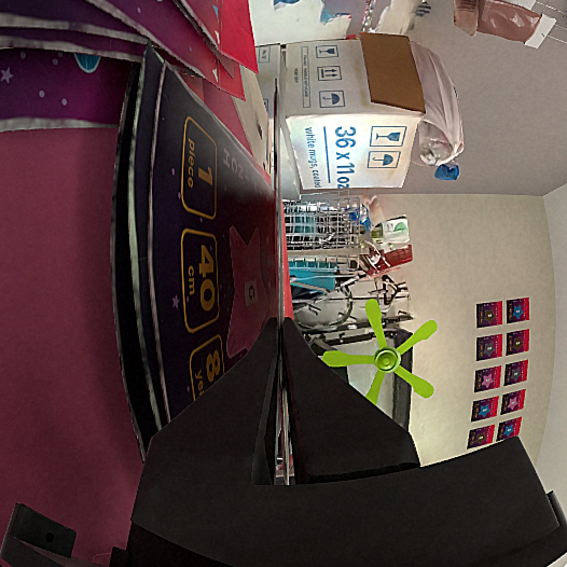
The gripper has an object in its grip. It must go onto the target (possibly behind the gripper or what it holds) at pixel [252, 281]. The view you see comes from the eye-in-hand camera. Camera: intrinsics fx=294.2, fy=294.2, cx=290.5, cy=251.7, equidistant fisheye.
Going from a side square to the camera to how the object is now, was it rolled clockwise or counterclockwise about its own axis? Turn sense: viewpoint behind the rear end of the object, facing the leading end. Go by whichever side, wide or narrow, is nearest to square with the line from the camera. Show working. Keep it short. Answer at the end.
Across its leading end, its midline runs from [277, 161] to [283, 394]
Square to the camera, that would run from [277, 163] to [283, 397]
So it's rolled about 3° counterclockwise
Answer: counterclockwise

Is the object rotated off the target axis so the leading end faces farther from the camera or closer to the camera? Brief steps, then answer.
If it were straight, the object would be seen about 81° from end-on
It's seen about 89° from end-on
Its rear end leans 89 - 81 = 8° farther from the camera, so its leading end points closer to the camera
Answer: closer

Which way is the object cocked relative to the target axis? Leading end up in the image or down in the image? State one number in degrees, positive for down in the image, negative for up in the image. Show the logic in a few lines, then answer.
Leading end at [279, 280]
10 mm back along its center line: [293, 280]
If it were straight, that would be at [293, 280]
The difference has a component of 0.1 px down in the image
At about 1.43 px/mm, that's 0.1 / 1.43 = 0.1 mm
Its rear end leans asin(0.1 / 10) = 1° that way, so its leading end points up in the image
Answer: -1
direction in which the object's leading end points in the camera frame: [-1.00, 0.02, -0.03]
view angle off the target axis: 76°
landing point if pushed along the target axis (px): [255, 281]
